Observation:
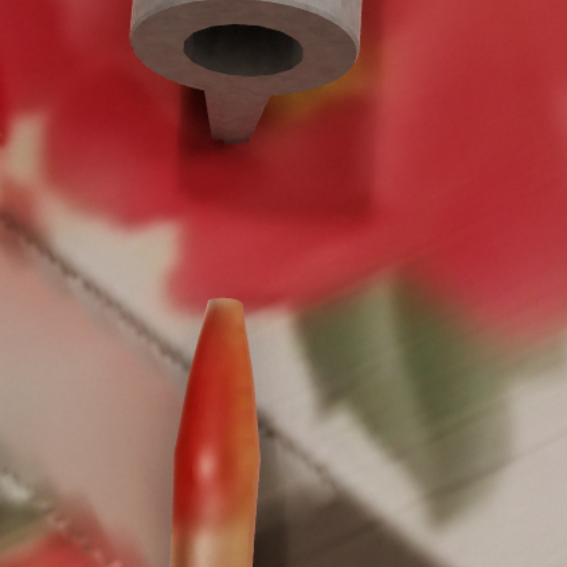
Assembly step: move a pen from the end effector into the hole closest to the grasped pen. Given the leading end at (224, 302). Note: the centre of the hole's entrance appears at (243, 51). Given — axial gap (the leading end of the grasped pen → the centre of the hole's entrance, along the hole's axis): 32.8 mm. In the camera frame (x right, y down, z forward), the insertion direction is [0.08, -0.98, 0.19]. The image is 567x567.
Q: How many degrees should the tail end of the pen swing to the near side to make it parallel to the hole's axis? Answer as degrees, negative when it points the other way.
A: -2
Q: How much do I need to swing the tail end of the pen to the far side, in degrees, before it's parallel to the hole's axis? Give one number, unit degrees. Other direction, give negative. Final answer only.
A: 2
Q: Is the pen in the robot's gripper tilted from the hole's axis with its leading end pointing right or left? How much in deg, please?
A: 1 degree left
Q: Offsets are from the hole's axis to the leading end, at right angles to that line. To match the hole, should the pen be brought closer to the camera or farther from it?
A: Closer
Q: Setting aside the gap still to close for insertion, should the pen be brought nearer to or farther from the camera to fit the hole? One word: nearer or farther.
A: nearer
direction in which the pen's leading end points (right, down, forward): [0.06, -0.97, 0.23]
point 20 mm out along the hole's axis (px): (232, 199)
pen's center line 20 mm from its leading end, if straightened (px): (213, 460)
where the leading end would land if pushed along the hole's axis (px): (243, 60)
